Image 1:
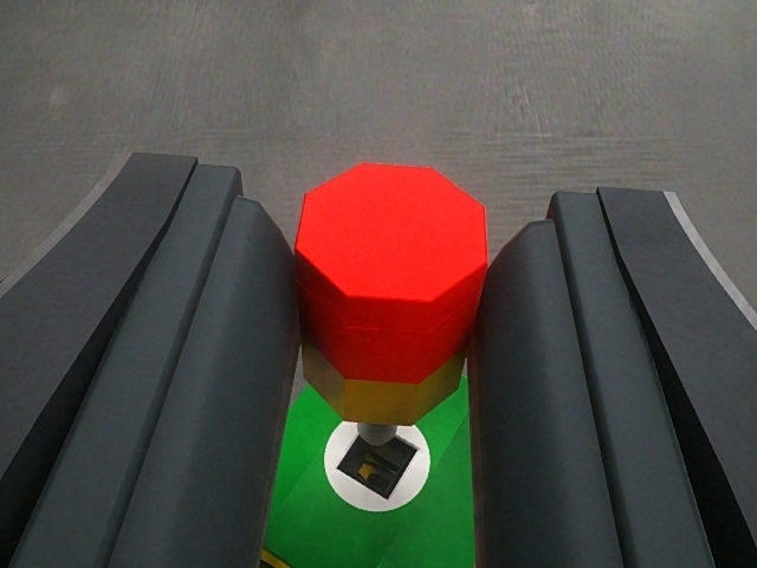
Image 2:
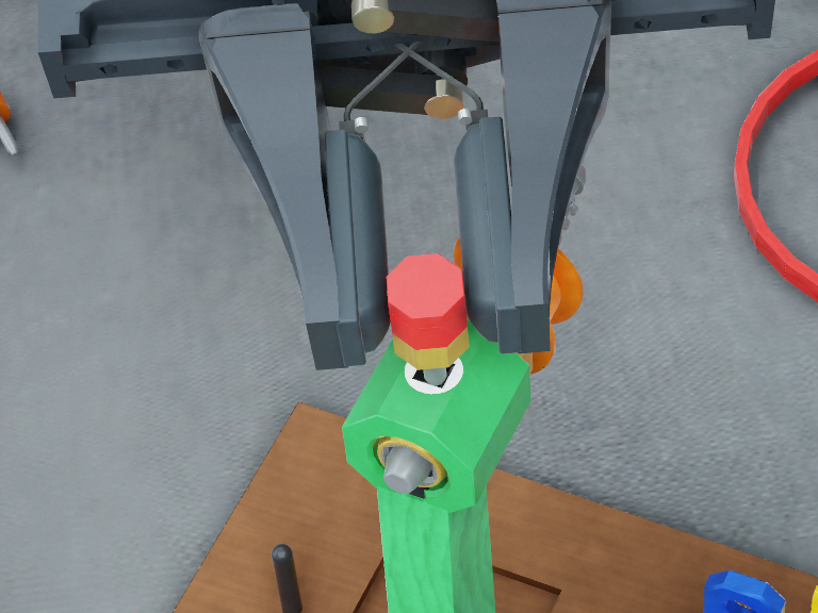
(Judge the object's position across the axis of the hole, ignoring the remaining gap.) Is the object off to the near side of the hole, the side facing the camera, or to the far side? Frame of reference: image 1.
far
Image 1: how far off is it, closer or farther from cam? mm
farther, 3.0 mm
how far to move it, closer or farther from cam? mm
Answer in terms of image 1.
closer, 3.0 mm
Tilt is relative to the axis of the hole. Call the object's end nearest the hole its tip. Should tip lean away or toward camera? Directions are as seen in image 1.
away
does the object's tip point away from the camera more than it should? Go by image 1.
no
